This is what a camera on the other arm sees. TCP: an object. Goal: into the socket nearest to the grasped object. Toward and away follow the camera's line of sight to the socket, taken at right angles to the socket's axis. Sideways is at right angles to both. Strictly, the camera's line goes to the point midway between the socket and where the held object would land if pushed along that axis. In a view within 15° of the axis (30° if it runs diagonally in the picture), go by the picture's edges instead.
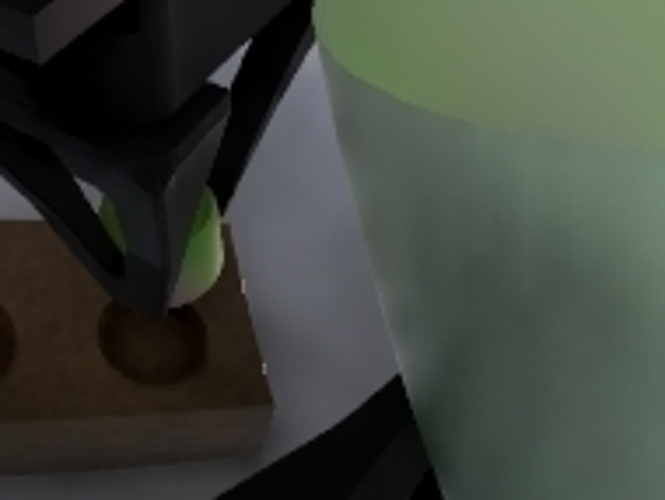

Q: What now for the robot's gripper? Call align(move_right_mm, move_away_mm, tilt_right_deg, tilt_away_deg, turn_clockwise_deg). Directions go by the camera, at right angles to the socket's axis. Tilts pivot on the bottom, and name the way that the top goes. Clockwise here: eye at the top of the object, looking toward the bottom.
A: align(-0.3, -2.8, 13, -1, 0)
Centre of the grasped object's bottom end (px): (163, 258)
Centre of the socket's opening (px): (152, 334)
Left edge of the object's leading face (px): (104, 256)
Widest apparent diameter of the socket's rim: 114 px
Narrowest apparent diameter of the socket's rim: 96 px
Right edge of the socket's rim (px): (208, 343)
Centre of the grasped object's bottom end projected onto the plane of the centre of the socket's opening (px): (154, 326)
